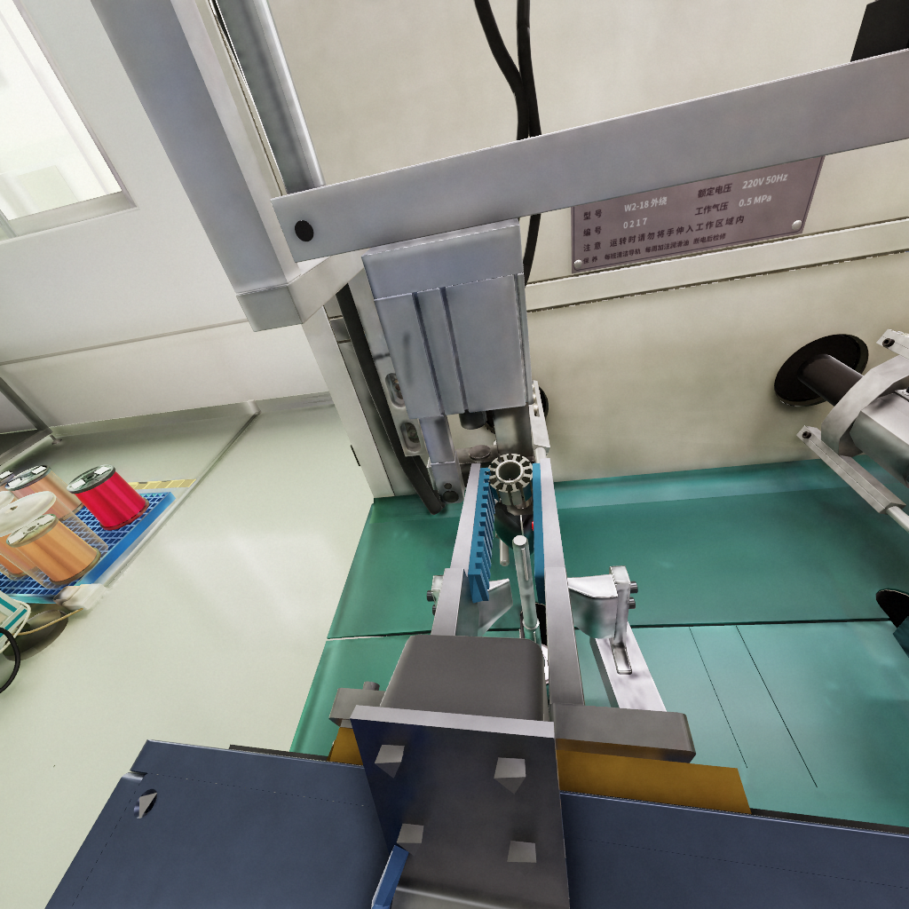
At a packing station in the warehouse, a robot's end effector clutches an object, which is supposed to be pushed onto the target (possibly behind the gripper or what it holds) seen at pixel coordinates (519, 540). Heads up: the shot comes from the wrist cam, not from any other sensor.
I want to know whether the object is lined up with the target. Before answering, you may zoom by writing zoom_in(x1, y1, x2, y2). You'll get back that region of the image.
zoom_in(420, 410, 600, 590)
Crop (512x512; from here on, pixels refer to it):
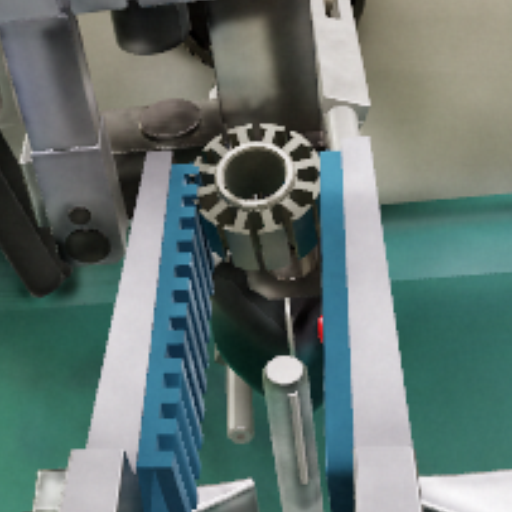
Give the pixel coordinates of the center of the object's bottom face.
(264, 219)
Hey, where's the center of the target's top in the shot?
(284, 369)
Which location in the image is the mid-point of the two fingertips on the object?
(262, 193)
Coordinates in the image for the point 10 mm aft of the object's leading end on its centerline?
(255, 179)
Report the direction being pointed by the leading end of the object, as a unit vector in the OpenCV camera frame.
[0.23, 0.59, 0.77]
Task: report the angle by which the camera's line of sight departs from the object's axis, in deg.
33
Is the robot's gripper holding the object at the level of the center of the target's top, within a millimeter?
No
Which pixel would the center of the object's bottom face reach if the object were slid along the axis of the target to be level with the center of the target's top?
(288, 398)
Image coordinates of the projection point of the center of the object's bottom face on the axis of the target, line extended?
(260, 191)
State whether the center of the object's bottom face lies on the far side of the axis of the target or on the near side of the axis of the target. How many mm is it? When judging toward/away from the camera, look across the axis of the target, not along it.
5.9 mm to the near side
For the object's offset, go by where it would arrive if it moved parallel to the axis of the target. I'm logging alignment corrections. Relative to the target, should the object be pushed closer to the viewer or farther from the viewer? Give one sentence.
It should be pushed farther from the viewer.
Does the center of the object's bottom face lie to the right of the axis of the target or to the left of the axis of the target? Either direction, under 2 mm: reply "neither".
neither
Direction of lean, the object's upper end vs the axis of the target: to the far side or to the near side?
Near side
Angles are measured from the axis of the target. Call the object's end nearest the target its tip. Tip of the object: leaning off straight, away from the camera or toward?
Away
